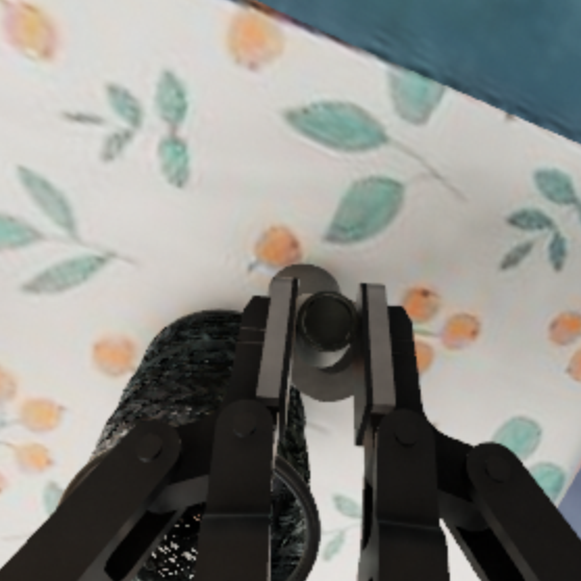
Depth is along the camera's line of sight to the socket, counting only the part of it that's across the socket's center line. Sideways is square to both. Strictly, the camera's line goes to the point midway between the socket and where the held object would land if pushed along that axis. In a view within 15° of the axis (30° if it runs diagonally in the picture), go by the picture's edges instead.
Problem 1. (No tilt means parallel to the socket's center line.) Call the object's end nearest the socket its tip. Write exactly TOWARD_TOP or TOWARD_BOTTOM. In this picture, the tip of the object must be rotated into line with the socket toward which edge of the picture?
TOWARD_TOP

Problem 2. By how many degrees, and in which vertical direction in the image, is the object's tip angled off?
8° down

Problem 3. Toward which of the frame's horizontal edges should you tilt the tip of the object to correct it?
Toward the top edge

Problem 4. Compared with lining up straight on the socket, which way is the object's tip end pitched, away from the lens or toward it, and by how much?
Away from the lens, 18°

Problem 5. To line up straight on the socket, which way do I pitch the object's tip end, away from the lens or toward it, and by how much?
Toward the lens, 18°

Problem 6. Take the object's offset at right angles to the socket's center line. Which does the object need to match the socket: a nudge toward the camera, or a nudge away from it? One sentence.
It needs a nudge away from the camera.
